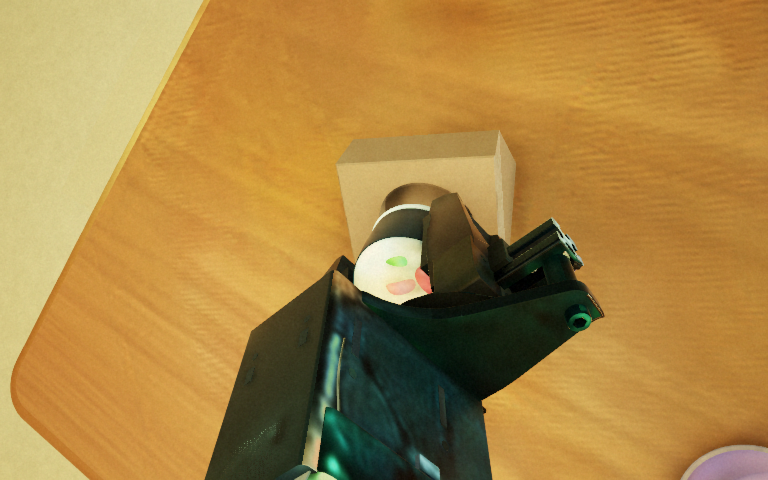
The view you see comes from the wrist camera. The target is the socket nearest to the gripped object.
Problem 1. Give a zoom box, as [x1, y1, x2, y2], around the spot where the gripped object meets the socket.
[270, 160, 470, 360]
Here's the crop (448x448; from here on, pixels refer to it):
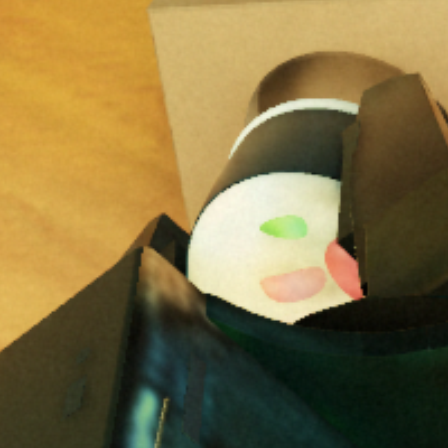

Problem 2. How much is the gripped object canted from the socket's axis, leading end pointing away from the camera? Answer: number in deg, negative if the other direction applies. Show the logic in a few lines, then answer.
If it were straight, the gripped object would be seen about 32° from end-on
It's seen about 27° from end-on
Its rear end leans 32 - 27 = 5° toward the camera, so its leading end points away from the camera
So: 5

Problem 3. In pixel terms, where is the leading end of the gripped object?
[335, 197]

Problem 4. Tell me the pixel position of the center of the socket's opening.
[350, 151]

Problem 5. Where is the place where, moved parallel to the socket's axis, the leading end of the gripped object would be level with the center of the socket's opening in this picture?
[349, 152]
